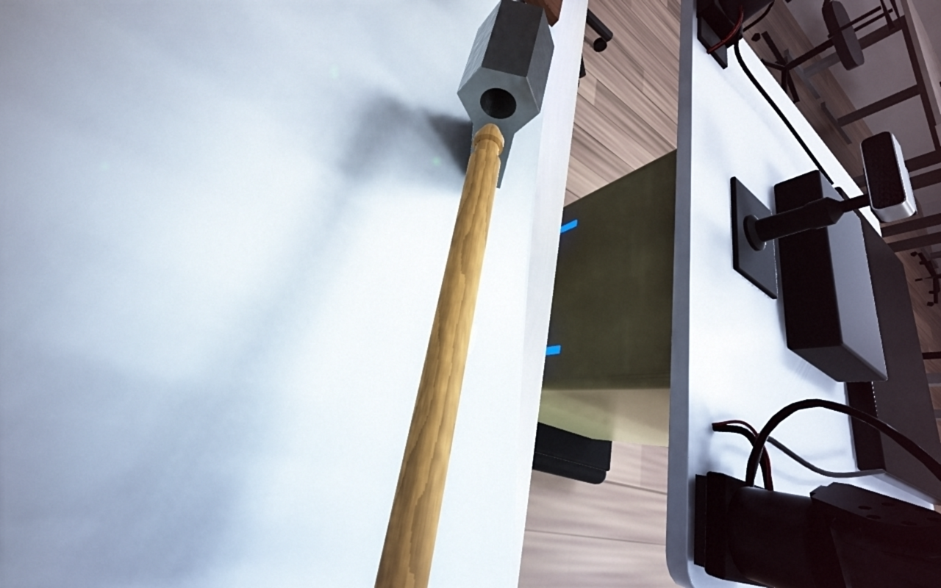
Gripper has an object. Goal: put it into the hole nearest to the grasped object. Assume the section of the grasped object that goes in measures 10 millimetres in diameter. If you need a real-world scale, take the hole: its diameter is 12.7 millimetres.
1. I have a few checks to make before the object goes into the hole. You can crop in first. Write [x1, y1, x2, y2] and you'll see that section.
[380, 60, 550, 230]
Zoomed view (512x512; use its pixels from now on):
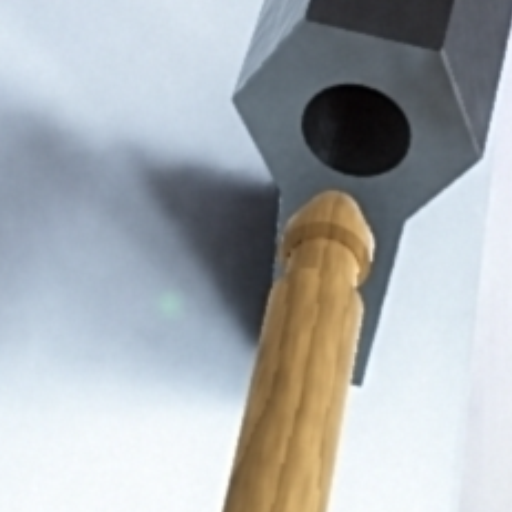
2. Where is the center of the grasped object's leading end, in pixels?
(334, 211)
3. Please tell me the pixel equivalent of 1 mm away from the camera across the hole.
7.1
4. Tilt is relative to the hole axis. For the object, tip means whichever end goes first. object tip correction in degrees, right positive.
3
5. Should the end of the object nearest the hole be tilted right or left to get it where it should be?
right
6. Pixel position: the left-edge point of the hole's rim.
(302, 115)
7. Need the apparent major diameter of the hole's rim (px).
112 px
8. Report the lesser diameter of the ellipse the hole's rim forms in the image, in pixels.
90 px
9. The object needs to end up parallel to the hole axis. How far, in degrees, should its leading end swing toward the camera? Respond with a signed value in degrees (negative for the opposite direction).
6
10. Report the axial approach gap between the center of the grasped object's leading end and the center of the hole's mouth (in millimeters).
11.0 mm
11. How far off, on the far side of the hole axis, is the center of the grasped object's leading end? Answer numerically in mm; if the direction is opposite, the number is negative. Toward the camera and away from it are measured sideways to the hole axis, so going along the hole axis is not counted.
1.1
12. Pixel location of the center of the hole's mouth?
(355, 132)
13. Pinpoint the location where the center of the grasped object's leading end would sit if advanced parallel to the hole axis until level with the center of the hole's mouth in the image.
(353, 139)
